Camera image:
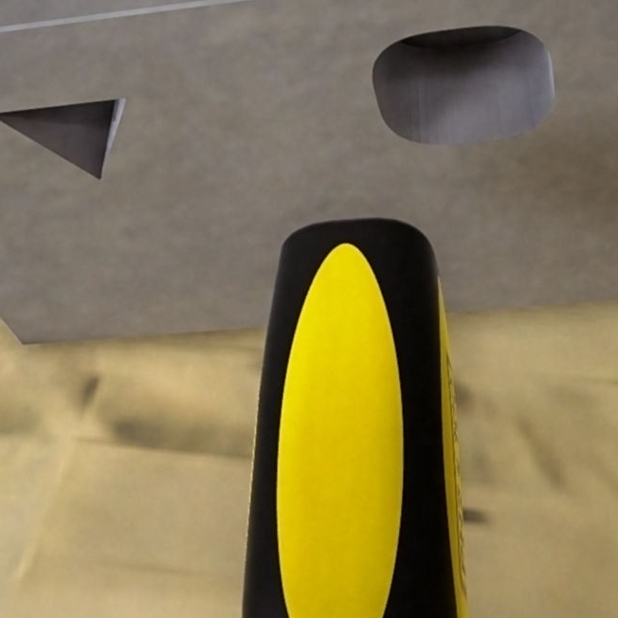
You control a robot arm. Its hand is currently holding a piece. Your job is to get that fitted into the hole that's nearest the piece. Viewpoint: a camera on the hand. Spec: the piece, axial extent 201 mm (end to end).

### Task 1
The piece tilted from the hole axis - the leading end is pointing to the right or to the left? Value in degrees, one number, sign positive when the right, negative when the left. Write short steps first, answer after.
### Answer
Leading end at (360, 243)
50 mm back along its center line: (356, 605)
If it were straight, that would be at (359, 598)
The difference has a component of 4.2 px to the left
At about 8.26 px/mm, that's 4.2 / 8.26 = 0.5 mm
Its back end leans asin(0.5 / 50) = 1° that way, so its leading end points to the right
Answer: 1
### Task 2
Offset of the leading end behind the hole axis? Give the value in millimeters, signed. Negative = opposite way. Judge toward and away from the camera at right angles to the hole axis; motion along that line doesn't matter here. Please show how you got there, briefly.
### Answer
Leading end at (360, 243), hole at (463, 88)
Gap along the axis ≈ 25.7 mm
Pushed straight in, it lands at (360, 110)
Its miss has a component of 17.9 px away from the viewer
Scale that way ≈ 3.96 px/mm
Offset = 17.9 / 3.96 = 4.5 mm
Answer: 4.5
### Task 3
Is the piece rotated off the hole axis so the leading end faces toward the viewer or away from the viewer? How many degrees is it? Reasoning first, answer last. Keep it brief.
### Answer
If it were straight, the piece would be seen about 57° from end-on
It's seen about 61° from end-on
Its back end leans 61 - 57 = 4° away from the viewer, so its leading end points toward the viewer
Answer: toward, 4 deg
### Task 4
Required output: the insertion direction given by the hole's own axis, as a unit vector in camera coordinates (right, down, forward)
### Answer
[0.03, -0.75, 0.66]
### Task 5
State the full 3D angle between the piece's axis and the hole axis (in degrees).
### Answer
4 deg
